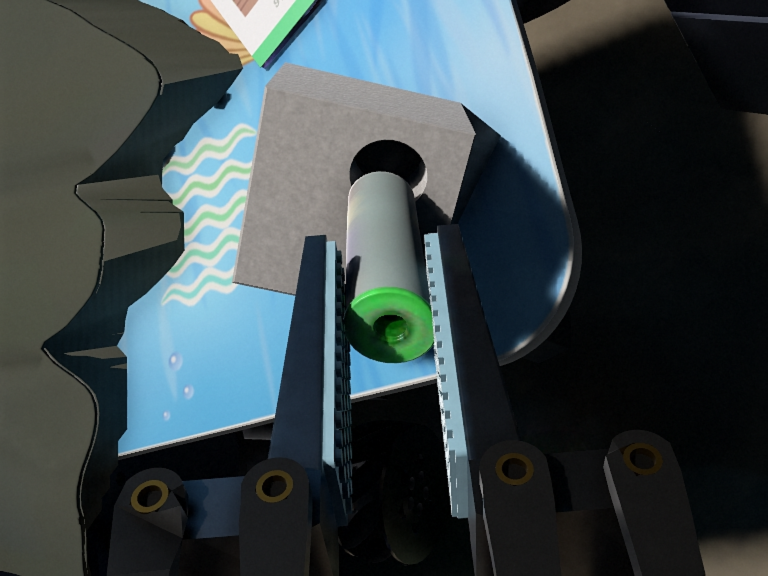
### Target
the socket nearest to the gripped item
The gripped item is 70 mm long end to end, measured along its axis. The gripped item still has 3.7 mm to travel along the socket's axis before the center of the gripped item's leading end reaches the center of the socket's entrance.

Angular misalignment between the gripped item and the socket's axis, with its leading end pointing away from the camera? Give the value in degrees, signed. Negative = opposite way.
-8

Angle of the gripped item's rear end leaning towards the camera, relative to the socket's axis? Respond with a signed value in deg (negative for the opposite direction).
-8

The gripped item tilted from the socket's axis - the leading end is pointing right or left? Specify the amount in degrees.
left, 1°

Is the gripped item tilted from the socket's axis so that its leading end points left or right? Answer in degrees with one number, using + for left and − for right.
1

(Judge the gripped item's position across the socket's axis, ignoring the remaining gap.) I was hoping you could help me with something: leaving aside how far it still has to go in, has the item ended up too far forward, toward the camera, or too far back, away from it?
back

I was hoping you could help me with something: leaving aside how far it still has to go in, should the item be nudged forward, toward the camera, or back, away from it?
forward

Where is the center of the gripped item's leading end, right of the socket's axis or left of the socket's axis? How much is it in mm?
left, 2.1 mm
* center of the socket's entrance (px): (388, 175)
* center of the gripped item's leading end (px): (381, 197)
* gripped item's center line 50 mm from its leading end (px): (385, 286)
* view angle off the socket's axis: 15°
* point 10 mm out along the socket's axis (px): (388, 185)
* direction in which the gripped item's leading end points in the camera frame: [-0.02, -0.51, 0.86]
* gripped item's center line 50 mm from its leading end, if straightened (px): (381, 258)
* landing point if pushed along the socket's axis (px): (381, 194)
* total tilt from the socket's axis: 8°
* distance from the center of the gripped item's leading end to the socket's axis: 5.9 mm
